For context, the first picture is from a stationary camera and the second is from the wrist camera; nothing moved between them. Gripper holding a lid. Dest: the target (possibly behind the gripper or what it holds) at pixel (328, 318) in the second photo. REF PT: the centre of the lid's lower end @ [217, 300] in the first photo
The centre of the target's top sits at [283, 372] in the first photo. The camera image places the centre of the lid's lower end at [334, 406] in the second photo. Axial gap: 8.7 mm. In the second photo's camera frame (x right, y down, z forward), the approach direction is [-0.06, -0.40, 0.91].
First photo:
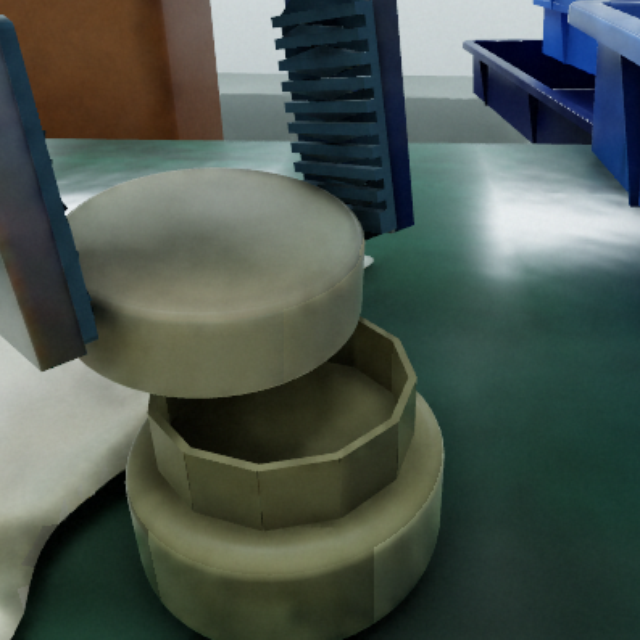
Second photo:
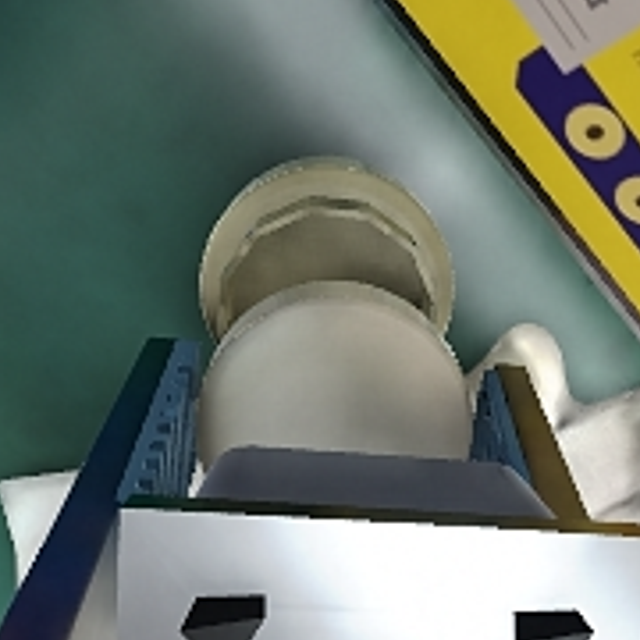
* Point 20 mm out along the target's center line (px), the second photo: [328, 354]
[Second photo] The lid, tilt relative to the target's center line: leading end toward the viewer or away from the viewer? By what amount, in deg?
5.7 degrees away
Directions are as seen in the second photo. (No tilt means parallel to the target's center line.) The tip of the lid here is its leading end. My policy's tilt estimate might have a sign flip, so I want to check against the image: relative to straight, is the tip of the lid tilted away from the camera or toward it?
The tip is tilted away from the camera.
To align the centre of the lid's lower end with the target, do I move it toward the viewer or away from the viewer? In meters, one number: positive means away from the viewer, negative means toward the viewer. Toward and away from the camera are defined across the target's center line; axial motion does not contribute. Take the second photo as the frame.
-0.016
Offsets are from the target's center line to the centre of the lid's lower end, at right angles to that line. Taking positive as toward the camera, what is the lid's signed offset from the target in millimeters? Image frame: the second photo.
-16 mm
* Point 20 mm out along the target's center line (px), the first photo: [277, 271]
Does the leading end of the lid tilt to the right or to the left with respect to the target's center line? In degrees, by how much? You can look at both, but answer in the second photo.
0.6 degrees left
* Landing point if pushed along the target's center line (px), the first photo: [222, 340]
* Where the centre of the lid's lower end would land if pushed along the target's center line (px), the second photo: [334, 388]
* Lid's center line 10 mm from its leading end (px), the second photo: [335, 424]
